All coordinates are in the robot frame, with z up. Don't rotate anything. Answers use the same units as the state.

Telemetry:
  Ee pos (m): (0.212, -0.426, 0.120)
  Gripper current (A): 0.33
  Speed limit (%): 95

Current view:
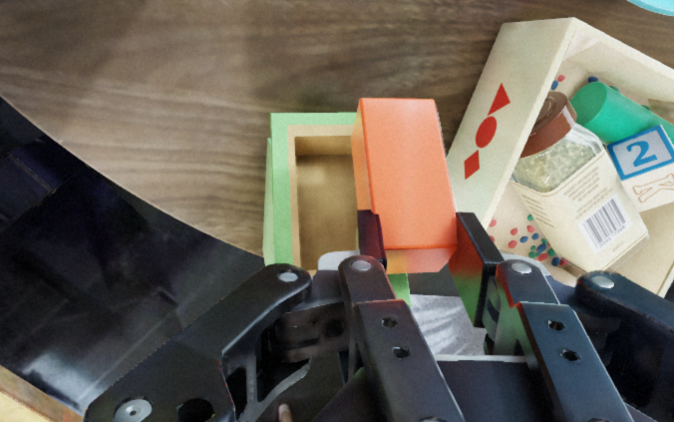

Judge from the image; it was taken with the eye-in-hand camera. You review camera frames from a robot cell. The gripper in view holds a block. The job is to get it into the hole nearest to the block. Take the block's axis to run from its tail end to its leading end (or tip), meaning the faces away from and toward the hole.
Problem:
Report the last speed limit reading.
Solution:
95%
